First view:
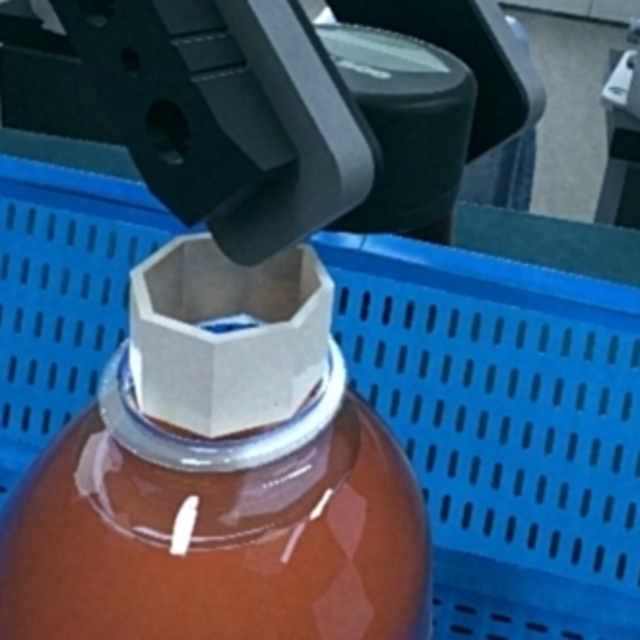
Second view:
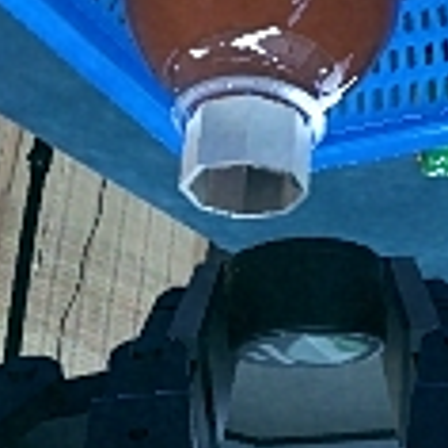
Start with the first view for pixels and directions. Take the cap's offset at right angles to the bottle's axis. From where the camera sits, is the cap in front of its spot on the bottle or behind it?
behind
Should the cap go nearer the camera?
Yes
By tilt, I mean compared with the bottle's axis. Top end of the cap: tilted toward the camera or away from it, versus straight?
Away
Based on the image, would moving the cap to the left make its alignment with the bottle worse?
No
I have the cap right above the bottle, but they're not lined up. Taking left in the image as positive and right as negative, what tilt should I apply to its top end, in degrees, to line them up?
3°
